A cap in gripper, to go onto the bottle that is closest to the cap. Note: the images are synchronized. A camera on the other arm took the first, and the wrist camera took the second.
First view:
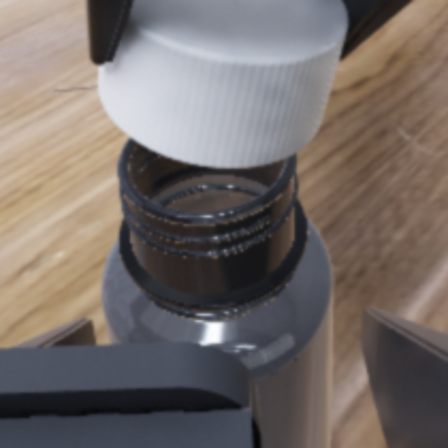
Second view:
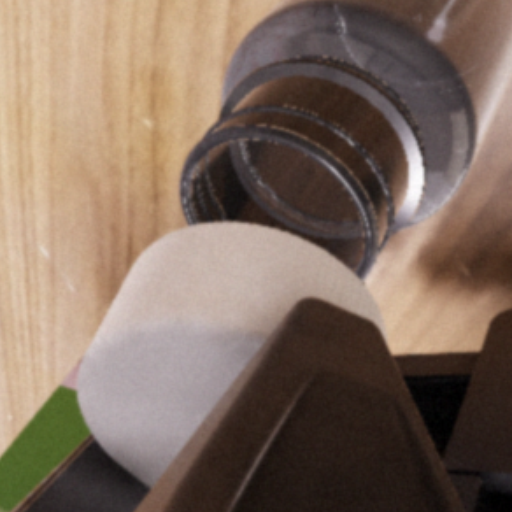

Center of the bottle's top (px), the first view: [206, 152]
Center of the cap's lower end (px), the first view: [211, 87]
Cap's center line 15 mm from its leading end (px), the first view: [226, 9]
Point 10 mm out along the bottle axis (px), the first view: [202, 106]
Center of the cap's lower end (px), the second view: [249, 329]
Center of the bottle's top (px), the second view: [270, 223]
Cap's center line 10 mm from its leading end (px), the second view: [232, 382]
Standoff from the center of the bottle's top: 17.8 mm
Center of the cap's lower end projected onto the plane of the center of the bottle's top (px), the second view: [299, 252]
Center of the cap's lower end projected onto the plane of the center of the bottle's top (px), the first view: [218, 173]
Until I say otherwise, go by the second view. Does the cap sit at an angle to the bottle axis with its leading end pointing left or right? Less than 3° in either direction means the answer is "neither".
Left
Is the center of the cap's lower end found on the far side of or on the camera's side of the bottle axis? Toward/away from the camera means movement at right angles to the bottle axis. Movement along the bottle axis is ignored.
Far side
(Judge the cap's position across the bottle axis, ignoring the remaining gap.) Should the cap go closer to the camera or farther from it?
Closer
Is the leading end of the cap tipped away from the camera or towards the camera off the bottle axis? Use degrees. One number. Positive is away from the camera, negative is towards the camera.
7.9
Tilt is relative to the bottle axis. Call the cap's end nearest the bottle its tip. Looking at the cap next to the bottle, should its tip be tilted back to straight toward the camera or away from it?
Its tip should be tilted back toward the camera.
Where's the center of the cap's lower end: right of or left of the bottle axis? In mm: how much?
Right, 6.1 mm
